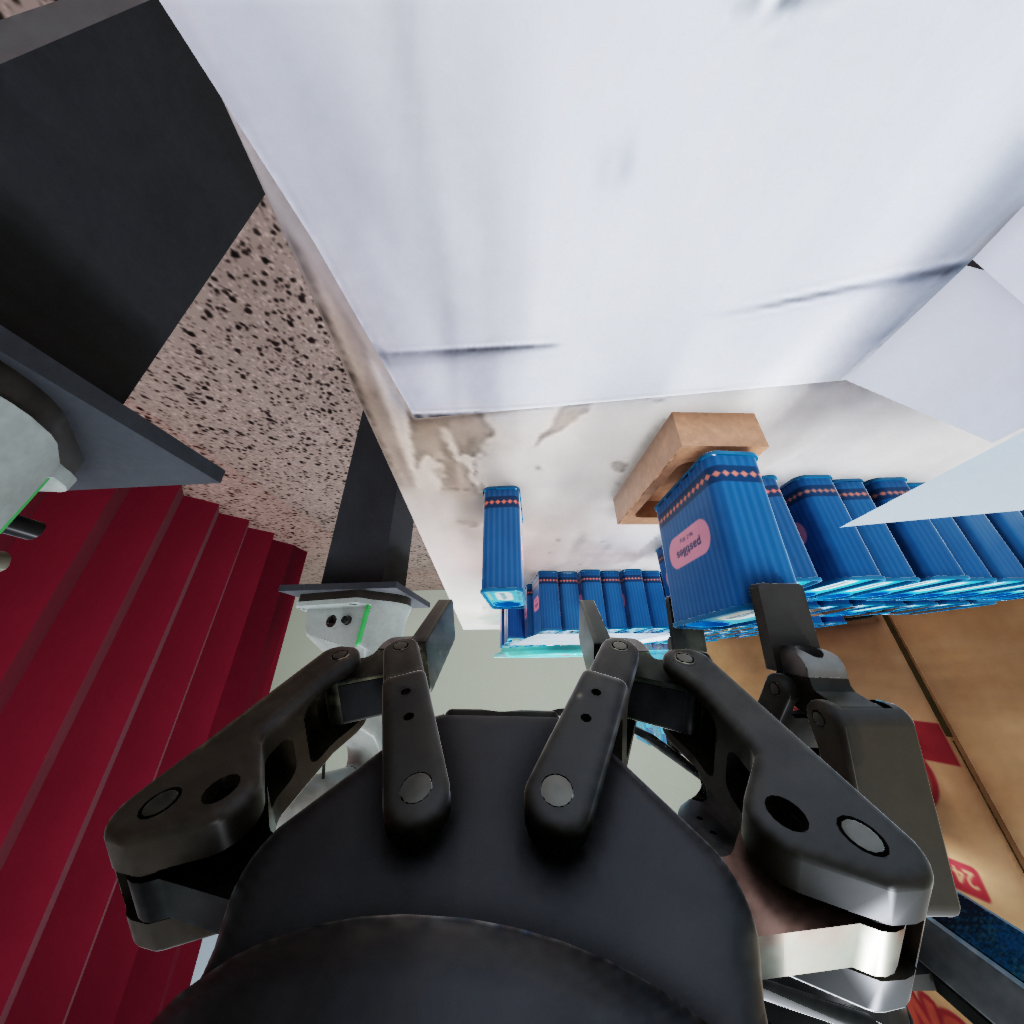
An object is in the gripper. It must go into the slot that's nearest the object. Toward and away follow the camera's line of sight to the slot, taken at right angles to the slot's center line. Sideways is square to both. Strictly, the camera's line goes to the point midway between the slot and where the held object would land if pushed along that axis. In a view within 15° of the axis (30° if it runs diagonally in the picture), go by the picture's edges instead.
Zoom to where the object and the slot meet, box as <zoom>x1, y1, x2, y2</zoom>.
<zoom>550, 360, 880, 690</zoom>
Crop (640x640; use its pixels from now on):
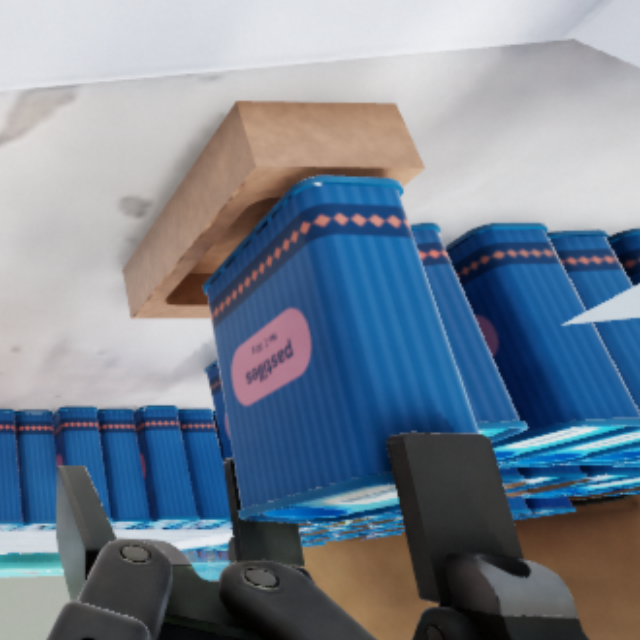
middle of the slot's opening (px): (247, 259)
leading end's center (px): (287, 243)
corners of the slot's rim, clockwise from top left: (255, 196), (366, 197), (241, 305), (159, 305)
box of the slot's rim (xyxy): [159, 196, 366, 305]
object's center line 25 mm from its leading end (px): (301, 304)
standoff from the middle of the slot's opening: 4.5 mm
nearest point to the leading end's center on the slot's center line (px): (250, 269)
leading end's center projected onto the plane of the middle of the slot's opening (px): (284, 232)
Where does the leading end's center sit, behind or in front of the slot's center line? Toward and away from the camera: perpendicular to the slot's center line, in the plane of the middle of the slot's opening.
in front
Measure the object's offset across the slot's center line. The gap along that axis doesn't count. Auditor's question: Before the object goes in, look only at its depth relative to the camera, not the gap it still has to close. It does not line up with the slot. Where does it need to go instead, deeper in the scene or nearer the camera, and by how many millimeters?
Deeper in the scene, 15.0 mm
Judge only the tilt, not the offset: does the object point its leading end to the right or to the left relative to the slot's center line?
right
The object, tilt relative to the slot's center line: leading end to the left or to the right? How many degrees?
3° right
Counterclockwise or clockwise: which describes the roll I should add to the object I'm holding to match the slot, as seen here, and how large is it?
Clockwise, 2°.
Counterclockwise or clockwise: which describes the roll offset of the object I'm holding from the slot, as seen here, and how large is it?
Counterclockwise, 2°.
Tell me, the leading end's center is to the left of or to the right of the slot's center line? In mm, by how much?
14.4 mm right
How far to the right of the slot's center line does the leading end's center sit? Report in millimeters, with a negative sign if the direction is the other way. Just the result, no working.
14.4
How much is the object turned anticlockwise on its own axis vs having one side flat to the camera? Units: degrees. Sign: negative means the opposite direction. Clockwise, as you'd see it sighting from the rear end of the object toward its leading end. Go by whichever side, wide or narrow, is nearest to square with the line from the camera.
-33
